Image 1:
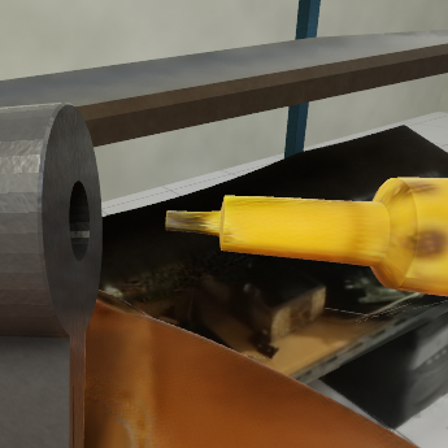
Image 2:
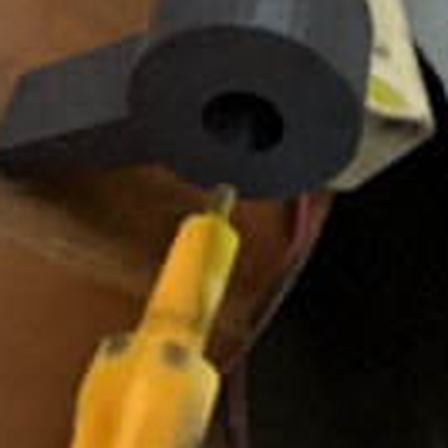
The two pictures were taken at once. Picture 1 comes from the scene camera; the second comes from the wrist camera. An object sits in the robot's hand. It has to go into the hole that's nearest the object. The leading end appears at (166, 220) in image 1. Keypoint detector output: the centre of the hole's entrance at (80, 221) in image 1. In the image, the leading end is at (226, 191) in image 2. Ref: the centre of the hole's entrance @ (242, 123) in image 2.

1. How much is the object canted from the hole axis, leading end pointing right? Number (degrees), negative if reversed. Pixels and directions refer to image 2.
5.7
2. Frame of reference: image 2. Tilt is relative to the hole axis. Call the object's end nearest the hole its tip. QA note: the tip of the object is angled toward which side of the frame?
Right
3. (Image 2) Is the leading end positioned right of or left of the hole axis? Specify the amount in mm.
0.3 mm left
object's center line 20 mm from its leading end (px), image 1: (270, 226)
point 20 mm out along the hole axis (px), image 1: (174, 219)
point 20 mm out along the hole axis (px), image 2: (226, 198)
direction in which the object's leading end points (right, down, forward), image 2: [0.27, -0.82, 0.51]
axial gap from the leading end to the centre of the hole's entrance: 18.4 mm
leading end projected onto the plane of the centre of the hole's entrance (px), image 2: (241, 123)
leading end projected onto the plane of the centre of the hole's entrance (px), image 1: (80, 222)
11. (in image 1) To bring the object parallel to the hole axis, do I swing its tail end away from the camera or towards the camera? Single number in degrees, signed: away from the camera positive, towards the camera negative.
3.3
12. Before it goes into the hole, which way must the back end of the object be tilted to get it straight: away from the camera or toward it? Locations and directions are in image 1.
The back end must be tilted 3.3° away from the camera.
